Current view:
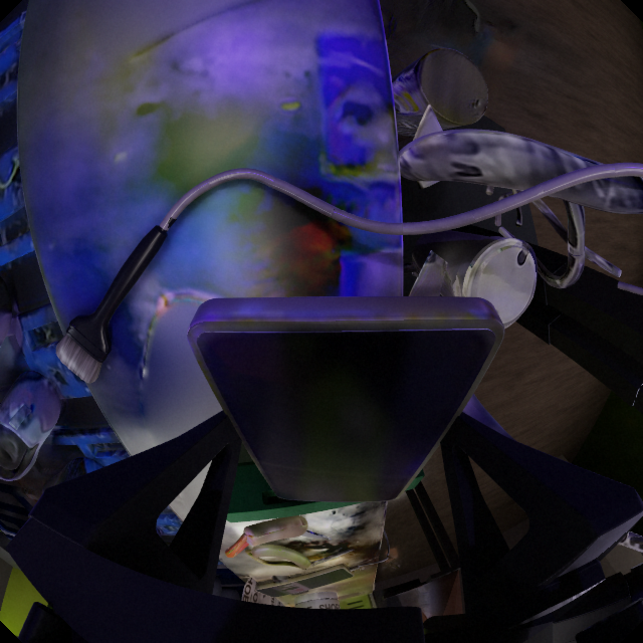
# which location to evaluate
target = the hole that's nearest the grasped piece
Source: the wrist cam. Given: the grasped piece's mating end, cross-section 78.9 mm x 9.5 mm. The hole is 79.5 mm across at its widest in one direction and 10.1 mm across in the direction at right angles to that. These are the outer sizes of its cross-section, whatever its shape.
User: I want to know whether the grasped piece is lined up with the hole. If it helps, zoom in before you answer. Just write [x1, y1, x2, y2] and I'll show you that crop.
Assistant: [130, 230, 520, 620]
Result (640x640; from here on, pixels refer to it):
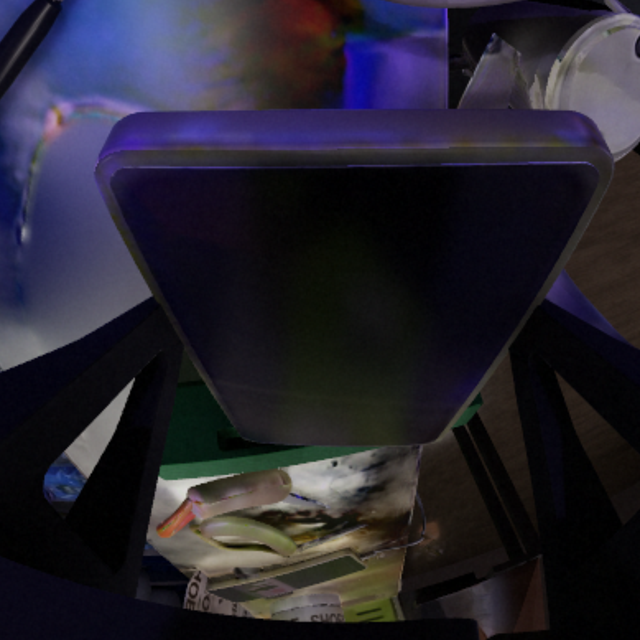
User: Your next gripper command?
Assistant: Turn the grasped piece 14° counterclockwise, as seen from its back end. Shift the grasped piece 11 mm left and 5 mm up in the image. Then guide it straight in.
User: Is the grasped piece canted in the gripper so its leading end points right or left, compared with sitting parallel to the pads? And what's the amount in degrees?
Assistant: 0°
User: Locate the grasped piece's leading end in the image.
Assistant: (341, 436)
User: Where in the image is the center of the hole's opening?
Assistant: (313, 425)
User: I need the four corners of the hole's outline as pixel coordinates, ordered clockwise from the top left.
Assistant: (216, 429), (404, 394), (410, 415), (218, 451)
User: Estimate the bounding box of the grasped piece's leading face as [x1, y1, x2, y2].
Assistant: [253, 422, 427, 445]
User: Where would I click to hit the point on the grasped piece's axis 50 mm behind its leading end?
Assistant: (344, 399)
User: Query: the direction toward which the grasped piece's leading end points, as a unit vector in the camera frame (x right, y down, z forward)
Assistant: [0.03, 0.73, 0.68]
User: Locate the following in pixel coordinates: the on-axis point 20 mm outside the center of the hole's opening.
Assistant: (310, 412)
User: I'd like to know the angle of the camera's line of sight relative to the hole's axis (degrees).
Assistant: 15°
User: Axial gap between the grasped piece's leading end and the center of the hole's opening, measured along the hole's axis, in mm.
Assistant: Hard to tell at this size: roughly 0 to 14 mm. A closer look would settle it.
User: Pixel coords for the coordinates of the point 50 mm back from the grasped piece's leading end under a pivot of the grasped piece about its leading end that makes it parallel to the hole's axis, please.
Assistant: (341, 400)
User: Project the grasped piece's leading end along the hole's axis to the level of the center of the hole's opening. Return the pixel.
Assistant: (341, 436)
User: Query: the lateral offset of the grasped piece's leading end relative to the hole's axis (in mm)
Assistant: 12 mm
